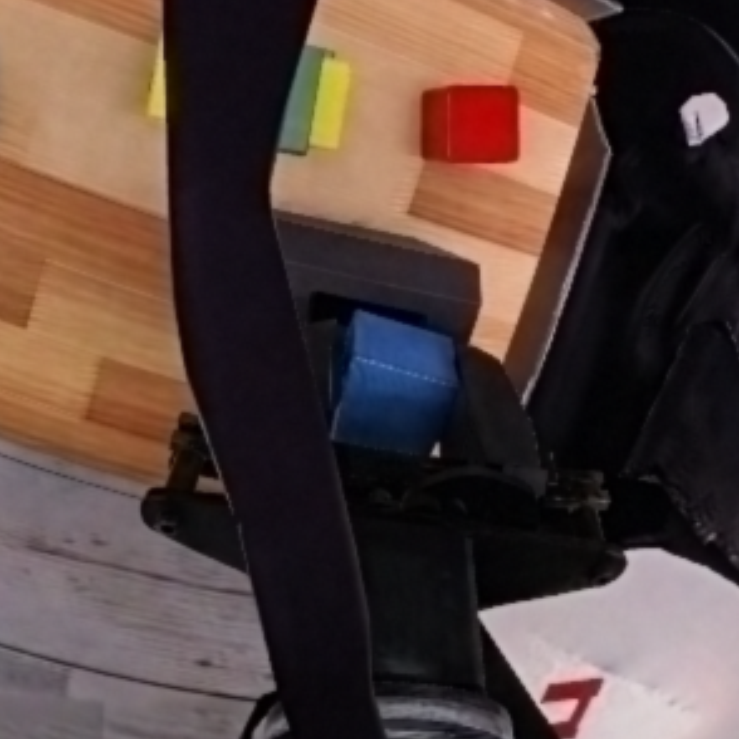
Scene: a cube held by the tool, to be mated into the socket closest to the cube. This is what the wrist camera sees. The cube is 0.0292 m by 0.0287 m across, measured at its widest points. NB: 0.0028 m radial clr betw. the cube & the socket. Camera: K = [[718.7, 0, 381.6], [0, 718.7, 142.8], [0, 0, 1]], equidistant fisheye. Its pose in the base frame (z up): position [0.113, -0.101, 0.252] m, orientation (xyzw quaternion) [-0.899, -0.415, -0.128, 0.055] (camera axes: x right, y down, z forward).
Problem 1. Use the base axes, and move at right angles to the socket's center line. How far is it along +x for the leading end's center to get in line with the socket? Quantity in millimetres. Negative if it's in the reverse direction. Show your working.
Move right ≈ -9.1 mm, along [0.73, 0.60, 0.31]
Move to the far side ≈ 2.1 mm, along [0.68, -0.65, -0.34]
x: -9.1 × 0.73 + 2.1 × 0.68 = -5.2 mm
Final answer: -5.2

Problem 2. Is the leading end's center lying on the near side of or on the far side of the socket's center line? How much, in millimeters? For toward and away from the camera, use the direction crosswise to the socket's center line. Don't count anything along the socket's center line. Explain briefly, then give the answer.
Leading end at (387, 364), socket at (358, 349)
Gap along the axis ≈ 8.0 mm
Pushed straight in, it lands at (389, 349)
Its miss has a component of 5.7 px to the near side
Scale that way ≈ 2.71 px/mm
Offset = 5.7 / 2.71 = 2.1 mm
Final answer: 2.1 mm to the near side

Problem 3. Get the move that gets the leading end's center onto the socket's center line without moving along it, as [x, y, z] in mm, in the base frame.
[-5.3, -6.9, -3.5]

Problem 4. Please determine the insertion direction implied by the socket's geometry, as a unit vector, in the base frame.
[0.00, 0.46, -0.89]

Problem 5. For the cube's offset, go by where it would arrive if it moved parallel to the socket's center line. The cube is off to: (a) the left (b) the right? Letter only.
b

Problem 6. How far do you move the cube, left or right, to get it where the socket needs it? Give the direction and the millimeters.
9.1 mm left

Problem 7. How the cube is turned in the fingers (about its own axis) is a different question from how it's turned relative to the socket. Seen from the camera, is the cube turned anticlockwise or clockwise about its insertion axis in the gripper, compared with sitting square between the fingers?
Clockwise

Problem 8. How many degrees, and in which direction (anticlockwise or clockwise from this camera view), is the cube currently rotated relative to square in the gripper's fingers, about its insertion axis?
9°, clockwise

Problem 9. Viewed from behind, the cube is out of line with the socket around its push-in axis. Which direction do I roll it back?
Counterclockwise

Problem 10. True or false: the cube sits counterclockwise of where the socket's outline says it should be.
False.

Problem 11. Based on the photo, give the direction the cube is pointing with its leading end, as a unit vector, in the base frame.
[0.05, 0.30, -0.95]

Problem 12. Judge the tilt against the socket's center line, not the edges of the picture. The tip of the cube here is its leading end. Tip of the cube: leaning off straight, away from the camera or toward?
Away

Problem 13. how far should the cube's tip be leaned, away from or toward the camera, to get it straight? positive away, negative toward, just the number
-9°

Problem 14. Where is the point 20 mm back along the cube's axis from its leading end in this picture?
(389, 398)

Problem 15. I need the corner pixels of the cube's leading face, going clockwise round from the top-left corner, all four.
(355, 306), (452, 336), (417, 417), (324, 390)

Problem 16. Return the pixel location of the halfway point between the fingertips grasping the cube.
(394, 368)

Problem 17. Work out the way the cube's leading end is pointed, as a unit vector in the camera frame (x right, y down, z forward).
[-0.01, -0.16, 0.99]

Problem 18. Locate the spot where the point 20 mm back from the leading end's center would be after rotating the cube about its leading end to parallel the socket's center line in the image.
(381, 406)
